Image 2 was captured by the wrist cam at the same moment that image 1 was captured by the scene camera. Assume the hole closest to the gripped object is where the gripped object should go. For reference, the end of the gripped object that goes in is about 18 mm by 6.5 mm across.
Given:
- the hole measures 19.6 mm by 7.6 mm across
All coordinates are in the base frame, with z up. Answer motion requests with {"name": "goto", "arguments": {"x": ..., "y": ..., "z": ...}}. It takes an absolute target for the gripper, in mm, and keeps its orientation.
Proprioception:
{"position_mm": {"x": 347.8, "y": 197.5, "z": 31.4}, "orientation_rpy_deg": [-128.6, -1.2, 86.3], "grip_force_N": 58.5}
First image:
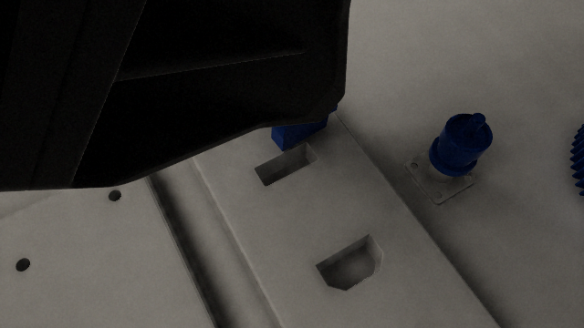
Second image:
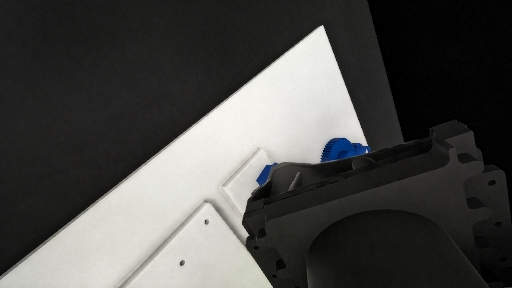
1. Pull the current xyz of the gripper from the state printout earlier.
{"x": 347.8, "y": 197.5, "z": 31.4}

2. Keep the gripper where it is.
{"name": "goto", "arguments": {"x": 347.8, "y": 197.5, "z": 31.4}}

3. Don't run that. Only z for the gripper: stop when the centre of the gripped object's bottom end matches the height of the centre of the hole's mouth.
{"name": "goto", "arguments": {"x": 347.8, "y": 197.5, "z": 30.6}}
